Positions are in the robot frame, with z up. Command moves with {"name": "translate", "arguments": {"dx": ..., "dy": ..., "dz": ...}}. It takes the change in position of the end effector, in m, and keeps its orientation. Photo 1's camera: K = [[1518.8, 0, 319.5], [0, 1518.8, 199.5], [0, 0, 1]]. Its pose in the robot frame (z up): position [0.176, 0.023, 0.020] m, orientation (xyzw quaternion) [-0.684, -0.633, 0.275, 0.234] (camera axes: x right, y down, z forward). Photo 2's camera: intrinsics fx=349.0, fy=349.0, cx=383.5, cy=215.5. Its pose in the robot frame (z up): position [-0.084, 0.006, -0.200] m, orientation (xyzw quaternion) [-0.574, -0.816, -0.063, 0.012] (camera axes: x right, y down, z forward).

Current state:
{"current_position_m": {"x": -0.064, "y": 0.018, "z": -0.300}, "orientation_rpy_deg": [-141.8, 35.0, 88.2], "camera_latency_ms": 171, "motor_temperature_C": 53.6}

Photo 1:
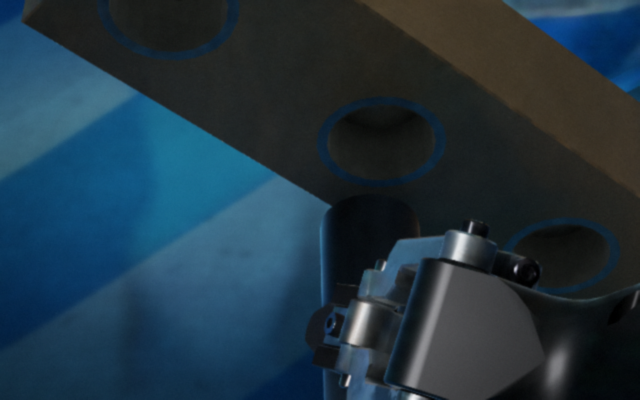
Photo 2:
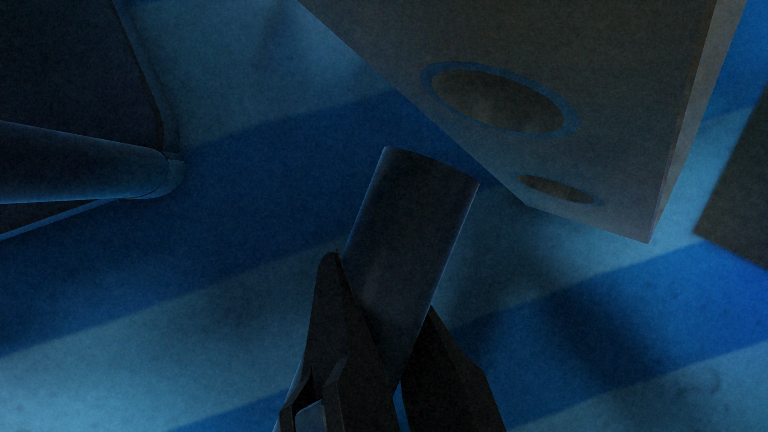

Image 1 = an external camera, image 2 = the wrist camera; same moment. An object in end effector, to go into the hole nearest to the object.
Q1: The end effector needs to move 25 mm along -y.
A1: {"name": "translate", "arguments": {"dx": 0.000, "dy": -0.025, "dz": 0.000}}

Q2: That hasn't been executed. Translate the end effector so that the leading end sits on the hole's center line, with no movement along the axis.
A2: {"name": "translate", "arguments": {"dx": 0.000, "dy": 0.005, "dz": 0.017}}

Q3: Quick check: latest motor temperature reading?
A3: 53.6 C
